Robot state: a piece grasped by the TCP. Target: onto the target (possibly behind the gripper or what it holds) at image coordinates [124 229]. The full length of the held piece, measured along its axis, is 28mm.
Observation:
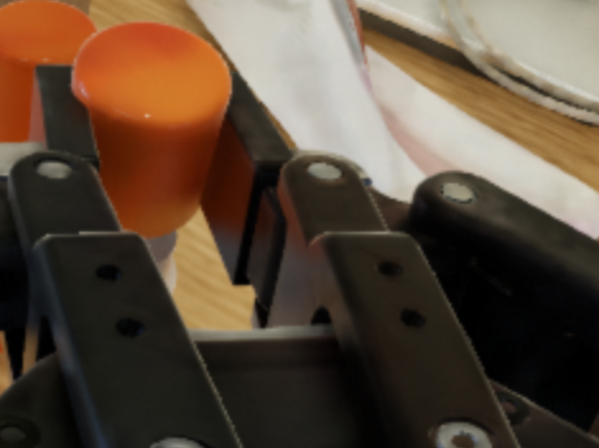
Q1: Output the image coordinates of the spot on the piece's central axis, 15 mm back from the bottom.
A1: [143, 124]
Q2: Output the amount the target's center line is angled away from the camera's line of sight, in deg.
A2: 44
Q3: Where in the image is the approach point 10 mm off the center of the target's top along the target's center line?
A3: [130, 193]
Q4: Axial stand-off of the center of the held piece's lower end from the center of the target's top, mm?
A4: 16.9 mm
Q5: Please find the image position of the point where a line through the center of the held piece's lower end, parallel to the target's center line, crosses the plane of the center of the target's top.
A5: [119, 246]
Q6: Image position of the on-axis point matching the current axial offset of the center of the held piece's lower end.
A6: [135, 166]
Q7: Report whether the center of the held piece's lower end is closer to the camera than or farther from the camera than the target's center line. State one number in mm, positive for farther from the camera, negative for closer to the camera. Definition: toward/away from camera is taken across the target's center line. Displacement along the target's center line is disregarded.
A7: -4.7
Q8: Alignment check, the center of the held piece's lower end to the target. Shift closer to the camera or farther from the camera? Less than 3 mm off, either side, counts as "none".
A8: farther
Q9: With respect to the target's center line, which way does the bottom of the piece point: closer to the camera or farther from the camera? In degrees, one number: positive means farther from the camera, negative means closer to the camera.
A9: +4
